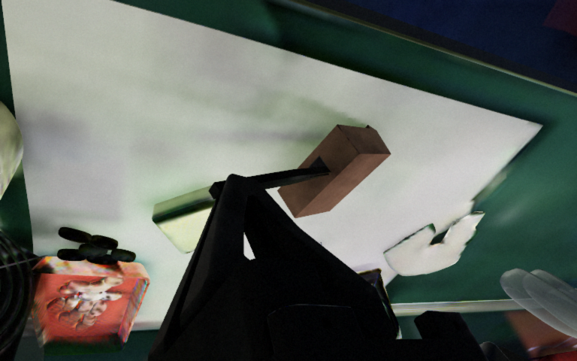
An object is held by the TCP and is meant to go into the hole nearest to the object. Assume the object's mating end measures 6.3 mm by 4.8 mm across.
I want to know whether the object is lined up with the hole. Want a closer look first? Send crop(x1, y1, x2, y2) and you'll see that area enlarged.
crop(260, 120, 360, 220)
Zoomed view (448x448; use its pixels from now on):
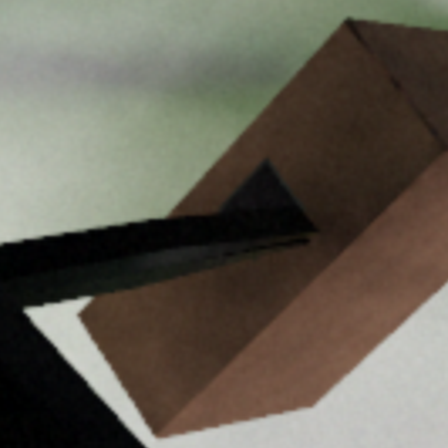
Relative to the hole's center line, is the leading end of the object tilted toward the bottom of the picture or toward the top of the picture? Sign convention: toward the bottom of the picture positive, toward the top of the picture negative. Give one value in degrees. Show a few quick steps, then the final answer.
Leading end at [303, 225]
50 mm back along its center line: [74, 265]
If it were straight, that would be at [68, 238]
The difference has a component of 27.9 px toward the bottom of the picture
At about 8.53 px/mm, that's 27.9 / 8.53 = 3.3 mm
Its rear end leans asin(3.3 / 50) = 4° that way, so its leading end points toward the top of the picture
Answer: -4
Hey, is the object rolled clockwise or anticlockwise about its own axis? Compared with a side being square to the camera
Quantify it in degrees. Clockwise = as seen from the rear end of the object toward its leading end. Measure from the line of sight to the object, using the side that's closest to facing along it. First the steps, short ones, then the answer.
Across its leading end, its midline runs from [293, 212] to [313, 238]
Square to the camera, that would run from [300, 208] to [306, 242]
So it's rolled about 32° anticlockwise
Answer: anticlockwise, 32°
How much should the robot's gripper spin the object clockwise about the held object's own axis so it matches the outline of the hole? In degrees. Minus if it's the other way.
1
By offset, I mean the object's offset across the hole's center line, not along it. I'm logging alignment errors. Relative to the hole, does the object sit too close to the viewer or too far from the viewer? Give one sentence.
It sits too close to the viewer.
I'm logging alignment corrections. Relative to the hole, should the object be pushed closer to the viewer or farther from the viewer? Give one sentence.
It should be pushed farther from the viewer.
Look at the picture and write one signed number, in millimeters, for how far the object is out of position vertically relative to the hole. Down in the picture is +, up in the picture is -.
+2.6 mm
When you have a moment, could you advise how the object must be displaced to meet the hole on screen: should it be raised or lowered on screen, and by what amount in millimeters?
Raised, 2.6 mm
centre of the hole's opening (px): [260, 209]
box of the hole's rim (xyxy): [221, 161, 301, 257]
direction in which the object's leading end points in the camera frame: [0.62, -0.12, 0.78]
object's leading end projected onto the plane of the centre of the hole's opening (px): [310, 225]
